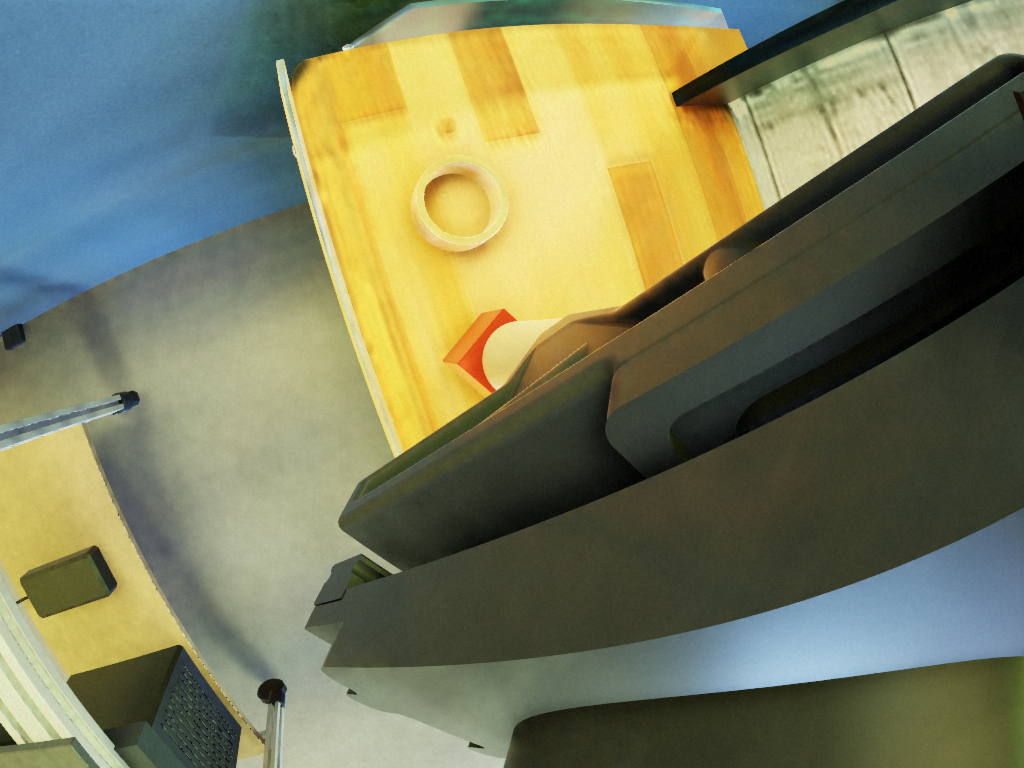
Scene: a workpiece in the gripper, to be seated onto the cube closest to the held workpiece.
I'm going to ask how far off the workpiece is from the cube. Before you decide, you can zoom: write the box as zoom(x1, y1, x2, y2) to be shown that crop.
zoom(390, 220, 620, 450)
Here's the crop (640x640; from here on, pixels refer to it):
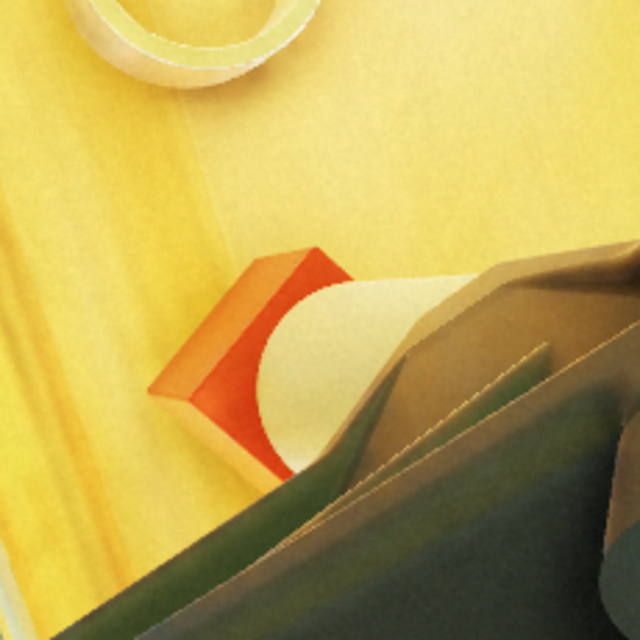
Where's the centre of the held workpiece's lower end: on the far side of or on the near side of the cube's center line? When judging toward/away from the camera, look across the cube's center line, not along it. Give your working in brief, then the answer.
Leading end at (356, 387), cube at (330, 389)
Gap along the axis ≈ 2.2 mm
Pushed straight on, it lands at (350, 387)
Its miss has a component of 20.2 px to the far side
Scale that way ≈ 6.85 px/mm
Offset = 20.2 / 6.85 = 2.9 mm
So: far side
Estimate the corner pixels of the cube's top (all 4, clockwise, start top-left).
(317, 242), (464, 378), (342, 534), (187, 401)
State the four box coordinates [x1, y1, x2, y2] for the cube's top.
[187, 242, 464, 534]
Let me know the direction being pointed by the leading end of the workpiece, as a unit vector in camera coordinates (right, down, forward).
[-0.34, -0.09, 0.94]
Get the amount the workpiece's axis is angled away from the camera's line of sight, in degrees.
21 degrees
